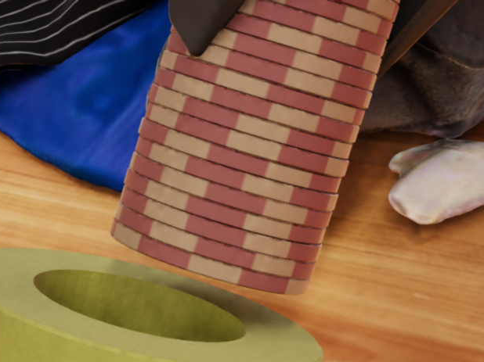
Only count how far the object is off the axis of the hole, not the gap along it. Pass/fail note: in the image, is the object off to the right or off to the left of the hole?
Off to the right
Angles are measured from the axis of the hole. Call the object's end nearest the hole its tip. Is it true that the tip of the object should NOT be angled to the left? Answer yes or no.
yes
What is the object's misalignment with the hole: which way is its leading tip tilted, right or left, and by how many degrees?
Left, 3 degrees
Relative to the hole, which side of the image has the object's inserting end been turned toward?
Left
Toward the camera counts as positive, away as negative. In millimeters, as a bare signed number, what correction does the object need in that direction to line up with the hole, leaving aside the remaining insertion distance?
9.6
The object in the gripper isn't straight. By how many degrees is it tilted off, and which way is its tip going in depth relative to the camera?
4°, tip toward the camera
